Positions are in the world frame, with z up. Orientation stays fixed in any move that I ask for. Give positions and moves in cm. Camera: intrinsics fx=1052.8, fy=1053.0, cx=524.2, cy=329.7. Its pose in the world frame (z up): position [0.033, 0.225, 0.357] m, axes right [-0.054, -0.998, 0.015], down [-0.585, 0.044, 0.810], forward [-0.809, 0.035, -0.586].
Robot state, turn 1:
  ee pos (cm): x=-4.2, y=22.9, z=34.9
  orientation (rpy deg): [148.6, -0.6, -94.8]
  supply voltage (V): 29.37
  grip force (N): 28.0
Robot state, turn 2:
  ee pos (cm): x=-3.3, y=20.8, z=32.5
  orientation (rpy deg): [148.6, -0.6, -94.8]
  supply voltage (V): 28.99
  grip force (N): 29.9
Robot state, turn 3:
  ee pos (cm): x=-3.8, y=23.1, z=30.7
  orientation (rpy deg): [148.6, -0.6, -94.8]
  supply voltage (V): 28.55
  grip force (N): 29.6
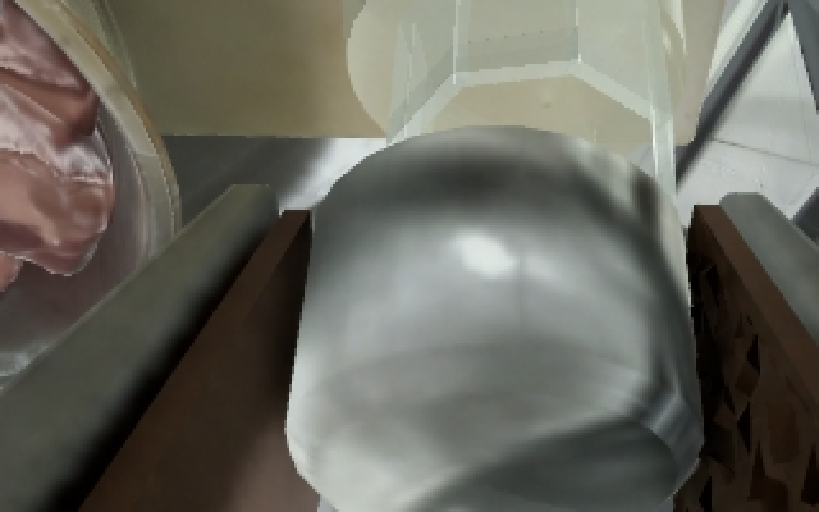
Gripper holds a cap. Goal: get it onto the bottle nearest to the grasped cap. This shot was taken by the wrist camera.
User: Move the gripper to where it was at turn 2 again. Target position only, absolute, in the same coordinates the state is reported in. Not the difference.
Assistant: x=-3.3, y=20.8, z=32.5
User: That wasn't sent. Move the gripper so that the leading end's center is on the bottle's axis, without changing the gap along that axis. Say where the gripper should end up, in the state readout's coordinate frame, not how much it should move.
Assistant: x=-3.5, y=22.8, z=30.7
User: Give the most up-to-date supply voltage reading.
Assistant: 28.55 V
